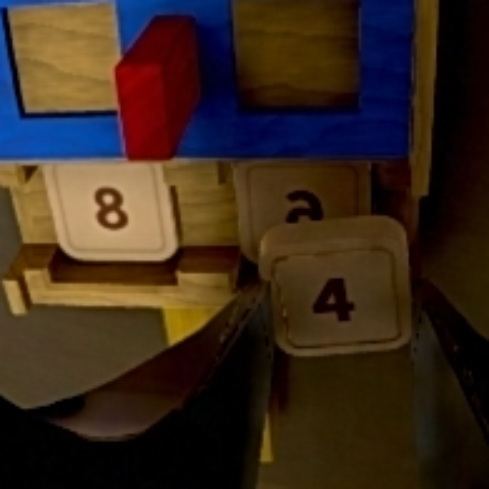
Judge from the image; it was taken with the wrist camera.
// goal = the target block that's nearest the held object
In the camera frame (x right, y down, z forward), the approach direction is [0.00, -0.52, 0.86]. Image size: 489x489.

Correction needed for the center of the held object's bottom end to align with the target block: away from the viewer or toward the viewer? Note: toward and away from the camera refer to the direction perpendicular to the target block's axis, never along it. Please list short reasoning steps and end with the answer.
Leading end at (339, 277), target block at (303, 212)
Gap along the axis ≈ 12.7 mm
Pushed straight on, it lands at (339, 241)
Its miss has a component of 26.9 px away from the viewer
Scale that way ≈ 4.0 px/mm
Offset = 26.9 / 4.0 = 6.7 mm
So: Toward

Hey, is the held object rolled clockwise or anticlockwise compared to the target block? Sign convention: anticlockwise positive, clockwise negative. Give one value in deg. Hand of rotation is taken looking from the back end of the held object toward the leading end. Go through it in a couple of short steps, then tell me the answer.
Across its leading end, its midline runs from (269, 283) to (409, 270)
Matched to the target block, that would run from (268, 276) to (409, 277)
So it's rolled about 7° anticlockwise
So: 7

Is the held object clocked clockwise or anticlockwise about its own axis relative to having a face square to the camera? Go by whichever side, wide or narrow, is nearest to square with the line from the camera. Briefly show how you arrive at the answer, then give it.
Across its leading end, its midline runs from (269, 283) to (409, 270)
Square to the camera, that would run from (268, 274) to (409, 279)
So it's rolled about 9° anticlockwise
So: Anticlockwise
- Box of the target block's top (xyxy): [230, 151, 372, 268]
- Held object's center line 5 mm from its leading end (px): (338, 292)
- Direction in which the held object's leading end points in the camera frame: [0.01, -0.52, 0.86]
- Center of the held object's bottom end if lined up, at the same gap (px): (300, 247)
